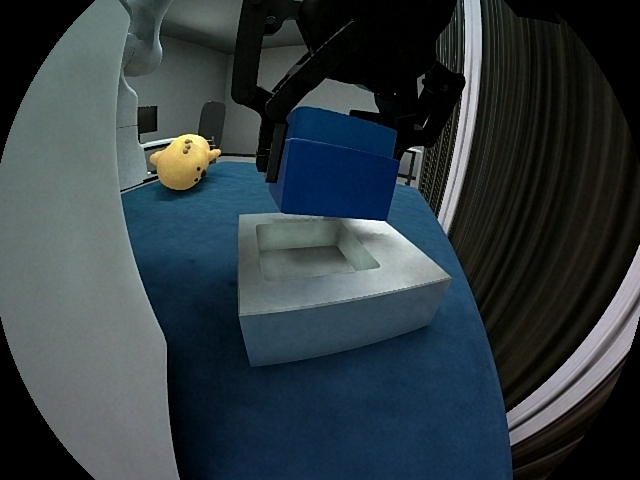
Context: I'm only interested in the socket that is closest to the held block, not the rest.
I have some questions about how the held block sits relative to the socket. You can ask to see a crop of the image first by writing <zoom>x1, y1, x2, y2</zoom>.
<zoom>140, 40, 440, 340</zoom>
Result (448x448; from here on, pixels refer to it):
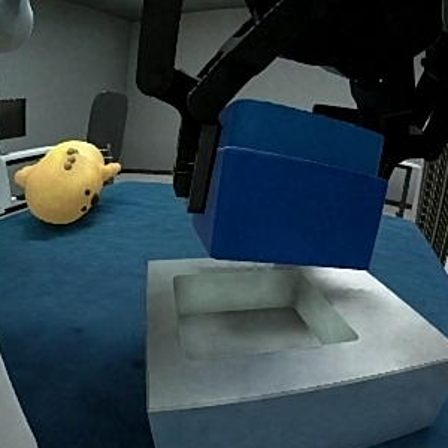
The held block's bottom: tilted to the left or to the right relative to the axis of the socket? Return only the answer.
left
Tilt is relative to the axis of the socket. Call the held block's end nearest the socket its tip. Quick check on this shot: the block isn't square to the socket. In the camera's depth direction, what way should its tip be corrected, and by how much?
Away from the camera, 7°
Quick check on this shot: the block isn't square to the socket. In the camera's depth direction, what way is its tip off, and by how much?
Toward the camera, 7°
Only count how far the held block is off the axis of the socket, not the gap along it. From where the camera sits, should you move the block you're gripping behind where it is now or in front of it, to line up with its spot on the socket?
In front
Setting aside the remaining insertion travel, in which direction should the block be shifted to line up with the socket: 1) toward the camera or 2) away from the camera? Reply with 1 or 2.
1
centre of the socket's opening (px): (255,303)
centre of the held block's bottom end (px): (271,243)
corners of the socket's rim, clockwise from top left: (172,275), (298,269), (362,339), (183,360)
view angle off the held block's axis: 78°
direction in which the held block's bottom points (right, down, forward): [-0.16, 0.92, 0.36]
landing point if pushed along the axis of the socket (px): (267,287)
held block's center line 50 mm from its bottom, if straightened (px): (282,130)
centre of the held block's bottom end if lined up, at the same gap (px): (259,256)
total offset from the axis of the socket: 18 mm
